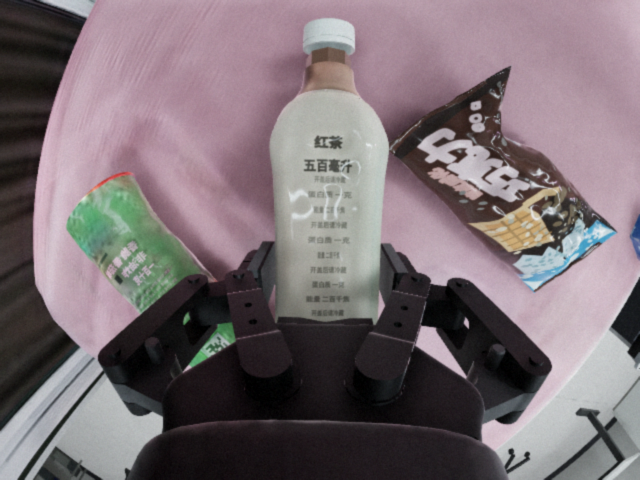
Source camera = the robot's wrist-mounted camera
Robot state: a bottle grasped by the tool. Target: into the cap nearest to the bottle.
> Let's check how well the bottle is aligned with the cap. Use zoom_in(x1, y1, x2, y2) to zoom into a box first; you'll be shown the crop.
zoom_in(240, 30, 410, 200)
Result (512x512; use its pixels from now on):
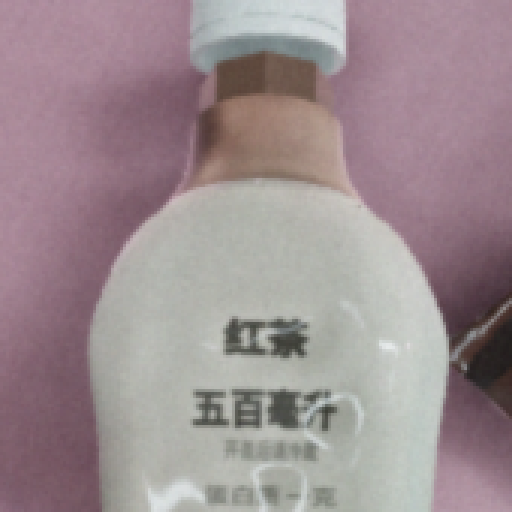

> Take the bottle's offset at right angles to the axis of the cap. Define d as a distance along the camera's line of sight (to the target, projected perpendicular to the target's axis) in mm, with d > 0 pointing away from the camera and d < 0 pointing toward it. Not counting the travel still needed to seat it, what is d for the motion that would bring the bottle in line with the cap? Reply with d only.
3.7

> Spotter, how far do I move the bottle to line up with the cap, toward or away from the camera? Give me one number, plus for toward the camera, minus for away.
-3.7 mm

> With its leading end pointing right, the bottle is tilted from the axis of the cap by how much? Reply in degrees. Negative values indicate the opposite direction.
0

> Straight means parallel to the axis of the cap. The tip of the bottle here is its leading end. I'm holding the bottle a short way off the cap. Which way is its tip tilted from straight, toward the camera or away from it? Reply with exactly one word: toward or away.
away

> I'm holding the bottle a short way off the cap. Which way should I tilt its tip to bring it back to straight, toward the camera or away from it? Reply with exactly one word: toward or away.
toward

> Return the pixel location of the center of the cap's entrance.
(268, 61)

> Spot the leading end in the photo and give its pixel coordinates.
(266, 86)

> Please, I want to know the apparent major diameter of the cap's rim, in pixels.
136

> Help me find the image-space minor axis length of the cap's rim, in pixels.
45

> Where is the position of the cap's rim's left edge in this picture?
(199, 61)

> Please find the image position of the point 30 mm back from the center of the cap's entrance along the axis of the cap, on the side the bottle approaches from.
(266, 199)

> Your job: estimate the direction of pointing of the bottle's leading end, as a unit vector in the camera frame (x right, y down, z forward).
[0.01, -1.00, -0.07]

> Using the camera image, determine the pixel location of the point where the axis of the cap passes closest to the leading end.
(267, 92)

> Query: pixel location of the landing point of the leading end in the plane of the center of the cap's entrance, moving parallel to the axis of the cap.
(267, 54)

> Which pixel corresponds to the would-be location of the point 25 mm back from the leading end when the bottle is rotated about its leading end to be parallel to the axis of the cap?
(265, 205)
